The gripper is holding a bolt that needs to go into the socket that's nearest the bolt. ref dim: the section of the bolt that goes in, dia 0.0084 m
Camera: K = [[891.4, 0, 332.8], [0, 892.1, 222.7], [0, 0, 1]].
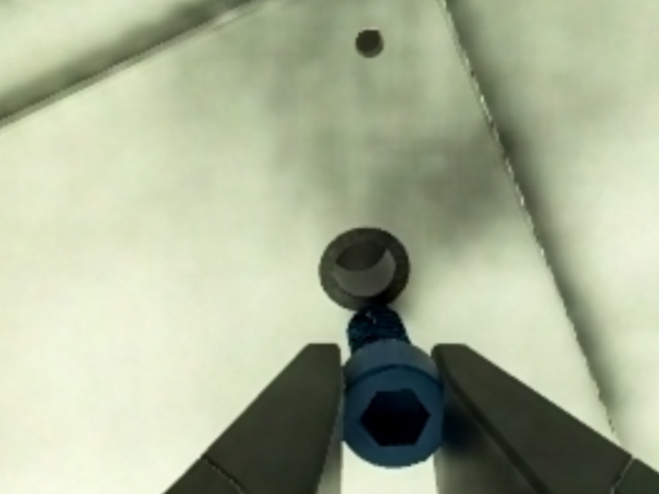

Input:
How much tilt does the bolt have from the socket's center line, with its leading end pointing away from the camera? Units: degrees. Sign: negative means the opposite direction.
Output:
+8
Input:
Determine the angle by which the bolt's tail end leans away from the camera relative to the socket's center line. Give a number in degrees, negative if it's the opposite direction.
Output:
-8
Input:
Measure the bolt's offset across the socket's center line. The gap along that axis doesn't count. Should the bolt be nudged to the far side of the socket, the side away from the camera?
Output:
No
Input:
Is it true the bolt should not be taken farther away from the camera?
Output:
Yes
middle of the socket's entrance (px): [364, 270]
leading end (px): [375, 331]
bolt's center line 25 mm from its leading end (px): [390, 402]
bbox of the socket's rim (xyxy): [333, 241, 394, 298]
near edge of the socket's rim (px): [357, 242]
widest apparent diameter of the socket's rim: 62 px
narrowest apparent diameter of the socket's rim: 56 px
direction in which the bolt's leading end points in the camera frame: [-0.02, -0.21, 0.98]
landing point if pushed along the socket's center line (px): [373, 324]
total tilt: 8°
